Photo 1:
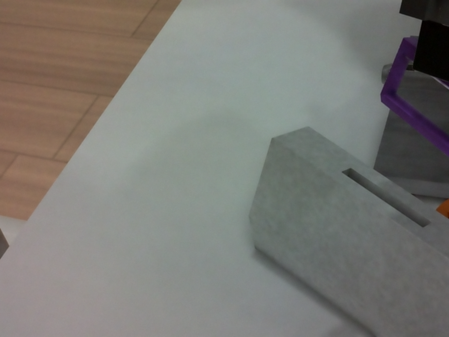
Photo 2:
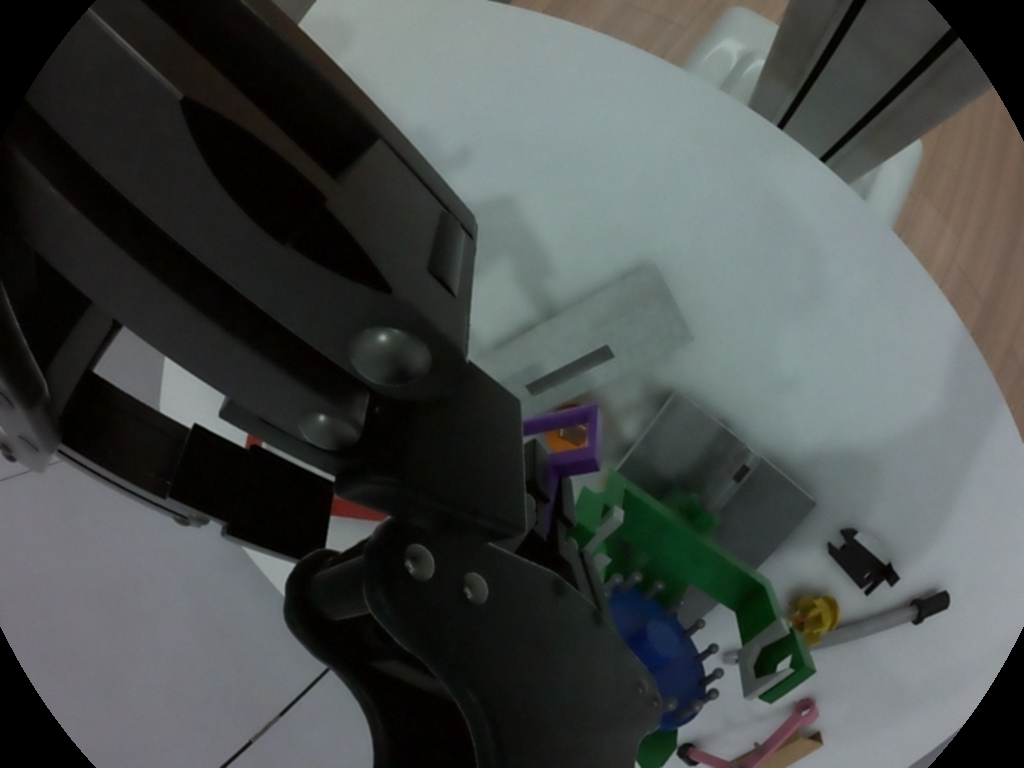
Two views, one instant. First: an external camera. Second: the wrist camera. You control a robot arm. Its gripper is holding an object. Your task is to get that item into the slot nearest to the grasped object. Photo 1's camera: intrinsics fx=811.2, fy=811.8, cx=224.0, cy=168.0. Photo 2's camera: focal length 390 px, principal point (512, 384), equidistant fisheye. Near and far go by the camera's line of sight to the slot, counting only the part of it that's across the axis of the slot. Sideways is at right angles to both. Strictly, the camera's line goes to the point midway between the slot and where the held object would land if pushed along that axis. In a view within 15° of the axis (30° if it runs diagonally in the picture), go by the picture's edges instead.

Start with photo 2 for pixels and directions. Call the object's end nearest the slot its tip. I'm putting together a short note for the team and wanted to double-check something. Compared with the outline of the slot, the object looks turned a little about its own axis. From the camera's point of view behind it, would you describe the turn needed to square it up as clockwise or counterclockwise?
Counterclockwise
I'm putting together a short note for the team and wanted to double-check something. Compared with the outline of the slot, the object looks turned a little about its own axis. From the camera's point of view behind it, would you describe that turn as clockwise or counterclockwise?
Clockwise
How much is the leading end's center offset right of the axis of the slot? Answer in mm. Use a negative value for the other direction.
-6.3
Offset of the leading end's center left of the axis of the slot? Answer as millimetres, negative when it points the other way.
6.3
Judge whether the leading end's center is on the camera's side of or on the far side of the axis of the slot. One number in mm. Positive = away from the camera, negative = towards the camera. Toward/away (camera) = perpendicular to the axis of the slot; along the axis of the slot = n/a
-1.1
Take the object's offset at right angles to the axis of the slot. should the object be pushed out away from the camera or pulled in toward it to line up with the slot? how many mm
pushed out away from the camera, 1.1 mm
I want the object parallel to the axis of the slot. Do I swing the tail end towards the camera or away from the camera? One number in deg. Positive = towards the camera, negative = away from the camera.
1.5
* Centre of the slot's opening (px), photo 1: (385, 196)
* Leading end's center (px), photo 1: (417, 128)
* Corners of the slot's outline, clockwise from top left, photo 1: (341, 171), (350, 167), (432, 222), (422, 227)
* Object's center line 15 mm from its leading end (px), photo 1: (433, 93)
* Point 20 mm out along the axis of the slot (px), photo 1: (402, 154)
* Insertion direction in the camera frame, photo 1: [-0.22, 0.82, 0.52]
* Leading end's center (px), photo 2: (544, 418)
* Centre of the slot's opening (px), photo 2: (568, 371)
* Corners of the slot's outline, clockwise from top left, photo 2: (524, 385), (607, 344), (615, 356), (532, 396)
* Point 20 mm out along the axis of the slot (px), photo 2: (565, 399)
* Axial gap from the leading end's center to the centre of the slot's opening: 35.1 mm
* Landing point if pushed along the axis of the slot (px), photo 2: (554, 367)
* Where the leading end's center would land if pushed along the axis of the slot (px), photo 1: (386, 205)
